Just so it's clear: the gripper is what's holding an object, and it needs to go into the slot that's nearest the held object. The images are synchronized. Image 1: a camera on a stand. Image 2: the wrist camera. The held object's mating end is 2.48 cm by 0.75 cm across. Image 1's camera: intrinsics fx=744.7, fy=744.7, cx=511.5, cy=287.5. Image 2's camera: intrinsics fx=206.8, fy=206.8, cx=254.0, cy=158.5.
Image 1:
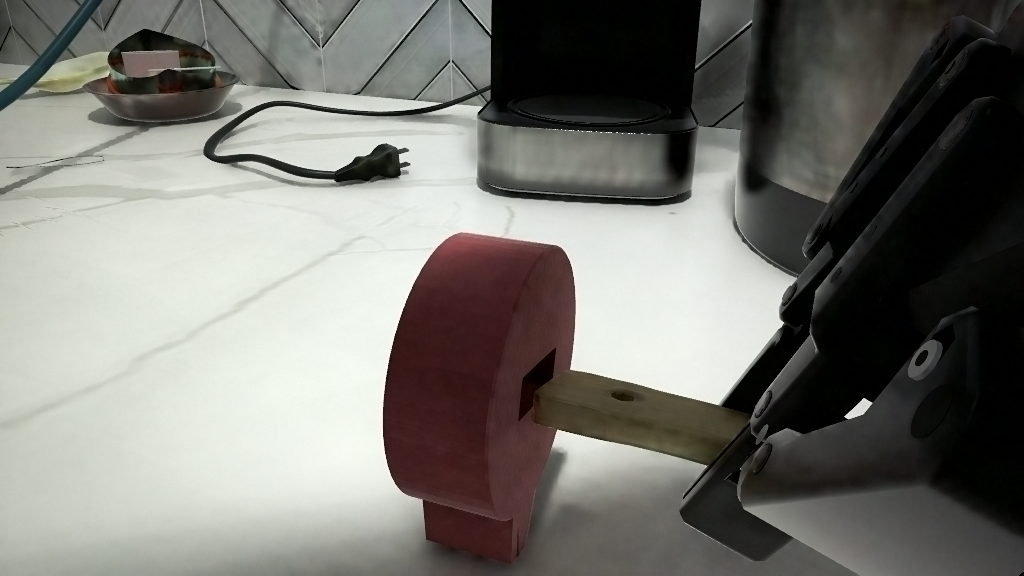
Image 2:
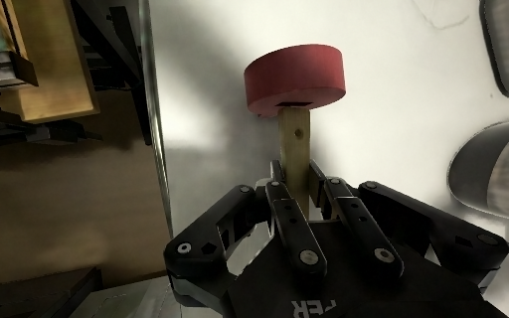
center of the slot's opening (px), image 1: (538, 381)
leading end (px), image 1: (547, 393)
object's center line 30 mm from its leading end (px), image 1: (664, 420)
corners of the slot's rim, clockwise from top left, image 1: (522, 378), (556, 346), (552, 385), (518, 422)
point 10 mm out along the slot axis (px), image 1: (576, 389)
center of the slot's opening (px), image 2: (294, 104)
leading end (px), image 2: (293, 108)
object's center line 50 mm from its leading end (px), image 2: (296, 175)
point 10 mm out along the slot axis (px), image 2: (296, 117)
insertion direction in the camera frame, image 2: [-0.11, -0.99, -0.02]
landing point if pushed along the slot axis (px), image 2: (293, 105)
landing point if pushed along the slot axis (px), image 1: (538, 391)
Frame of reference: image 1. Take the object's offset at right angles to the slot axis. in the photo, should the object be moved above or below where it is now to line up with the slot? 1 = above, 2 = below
1
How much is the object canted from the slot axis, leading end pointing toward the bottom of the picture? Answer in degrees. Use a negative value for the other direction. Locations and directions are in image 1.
-1
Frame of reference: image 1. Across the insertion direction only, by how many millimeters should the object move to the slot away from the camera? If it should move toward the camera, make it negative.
-2.3 mm
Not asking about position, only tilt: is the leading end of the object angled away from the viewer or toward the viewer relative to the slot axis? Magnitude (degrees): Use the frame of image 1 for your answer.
away, 5°
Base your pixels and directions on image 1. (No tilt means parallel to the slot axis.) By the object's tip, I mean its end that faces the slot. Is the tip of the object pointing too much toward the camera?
No
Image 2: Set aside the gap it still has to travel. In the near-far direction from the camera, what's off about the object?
It's too far from the camera.
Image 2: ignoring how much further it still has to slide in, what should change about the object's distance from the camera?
make it closer
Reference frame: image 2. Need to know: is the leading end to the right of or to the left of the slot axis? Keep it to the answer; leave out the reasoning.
left
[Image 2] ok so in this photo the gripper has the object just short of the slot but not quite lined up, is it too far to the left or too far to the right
too far to the left
